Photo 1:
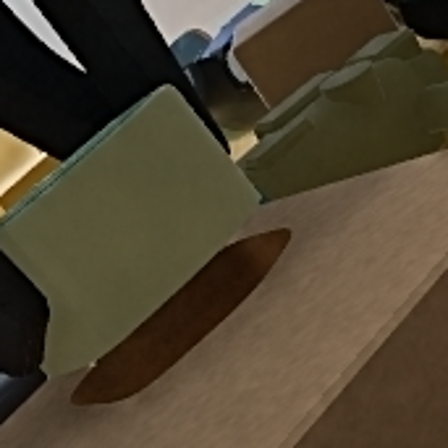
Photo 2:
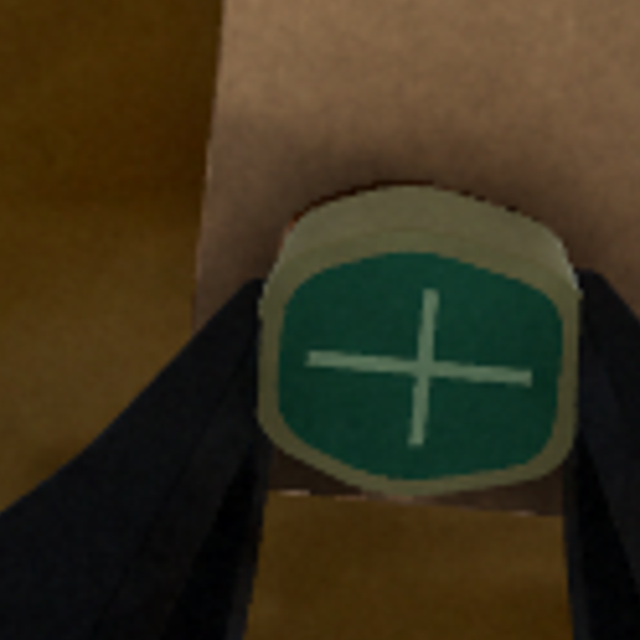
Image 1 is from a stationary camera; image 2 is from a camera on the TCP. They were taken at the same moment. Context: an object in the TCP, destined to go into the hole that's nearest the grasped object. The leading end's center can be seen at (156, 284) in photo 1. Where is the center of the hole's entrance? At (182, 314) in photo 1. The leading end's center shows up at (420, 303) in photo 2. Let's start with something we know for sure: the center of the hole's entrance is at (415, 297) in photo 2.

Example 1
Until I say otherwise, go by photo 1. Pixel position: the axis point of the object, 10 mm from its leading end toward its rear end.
(97, 215)
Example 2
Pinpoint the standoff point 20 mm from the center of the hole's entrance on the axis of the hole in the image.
(70, 172)
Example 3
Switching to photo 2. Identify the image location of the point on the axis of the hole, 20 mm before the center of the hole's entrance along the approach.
(413, 355)
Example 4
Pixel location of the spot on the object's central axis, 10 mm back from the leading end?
(420, 340)
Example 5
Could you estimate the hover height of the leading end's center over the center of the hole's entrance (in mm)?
4.8
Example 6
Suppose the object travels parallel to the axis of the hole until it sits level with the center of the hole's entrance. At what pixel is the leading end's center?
(421, 292)
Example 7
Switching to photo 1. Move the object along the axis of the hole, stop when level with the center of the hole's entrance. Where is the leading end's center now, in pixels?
(182, 317)
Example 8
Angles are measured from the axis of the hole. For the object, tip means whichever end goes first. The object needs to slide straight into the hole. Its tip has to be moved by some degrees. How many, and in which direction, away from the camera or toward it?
4.5 degrees, away from the camera.
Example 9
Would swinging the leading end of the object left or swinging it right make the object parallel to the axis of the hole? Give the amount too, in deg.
2.3 degrees left
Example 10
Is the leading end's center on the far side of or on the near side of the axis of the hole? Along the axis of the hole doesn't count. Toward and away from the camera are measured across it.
near side
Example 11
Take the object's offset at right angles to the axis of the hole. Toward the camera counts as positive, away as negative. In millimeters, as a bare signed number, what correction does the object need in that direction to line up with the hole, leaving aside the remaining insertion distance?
-0.9
